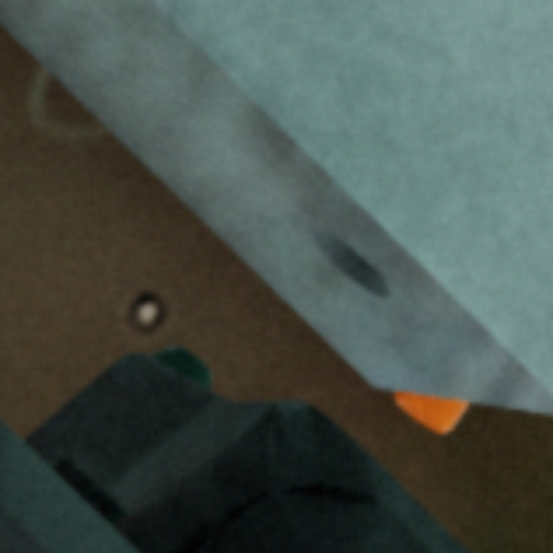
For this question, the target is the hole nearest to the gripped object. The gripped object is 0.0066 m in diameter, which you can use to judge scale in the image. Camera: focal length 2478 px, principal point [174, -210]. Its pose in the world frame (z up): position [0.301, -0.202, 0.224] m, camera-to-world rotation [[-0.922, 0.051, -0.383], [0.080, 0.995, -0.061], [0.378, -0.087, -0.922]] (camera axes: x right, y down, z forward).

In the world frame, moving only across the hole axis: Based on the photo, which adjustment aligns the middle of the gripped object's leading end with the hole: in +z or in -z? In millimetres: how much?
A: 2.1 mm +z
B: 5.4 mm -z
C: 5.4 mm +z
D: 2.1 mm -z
D
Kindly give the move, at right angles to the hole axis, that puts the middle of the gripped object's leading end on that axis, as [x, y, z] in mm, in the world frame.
[-4.0, 4.6, -2.1]
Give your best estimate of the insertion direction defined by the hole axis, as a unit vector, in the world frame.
[-0.75, -0.66, 0.00]
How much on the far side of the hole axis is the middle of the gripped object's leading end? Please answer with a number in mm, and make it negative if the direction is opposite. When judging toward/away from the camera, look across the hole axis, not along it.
-4.3
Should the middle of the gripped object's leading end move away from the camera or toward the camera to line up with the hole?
Away
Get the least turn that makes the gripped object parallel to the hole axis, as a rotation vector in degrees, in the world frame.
[-2, 3, -1]
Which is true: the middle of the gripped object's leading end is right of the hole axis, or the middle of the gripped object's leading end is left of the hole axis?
Left
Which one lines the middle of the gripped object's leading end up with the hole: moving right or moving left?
Right
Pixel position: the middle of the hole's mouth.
[351, 263]
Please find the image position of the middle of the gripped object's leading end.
[193, 360]
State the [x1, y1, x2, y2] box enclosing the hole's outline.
[311, 229, 391, 297]
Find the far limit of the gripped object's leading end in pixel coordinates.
[189, 367]
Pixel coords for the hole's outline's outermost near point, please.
[359, 254]
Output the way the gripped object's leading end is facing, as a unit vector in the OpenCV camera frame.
[0.61, -0.69, 0.38]
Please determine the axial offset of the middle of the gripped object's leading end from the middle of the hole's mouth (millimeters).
15.7 mm
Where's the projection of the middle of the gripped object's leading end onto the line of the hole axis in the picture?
[233, 407]
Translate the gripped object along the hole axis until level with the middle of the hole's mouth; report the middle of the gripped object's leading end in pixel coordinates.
[314, 215]
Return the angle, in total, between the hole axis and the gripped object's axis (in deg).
4 degrees
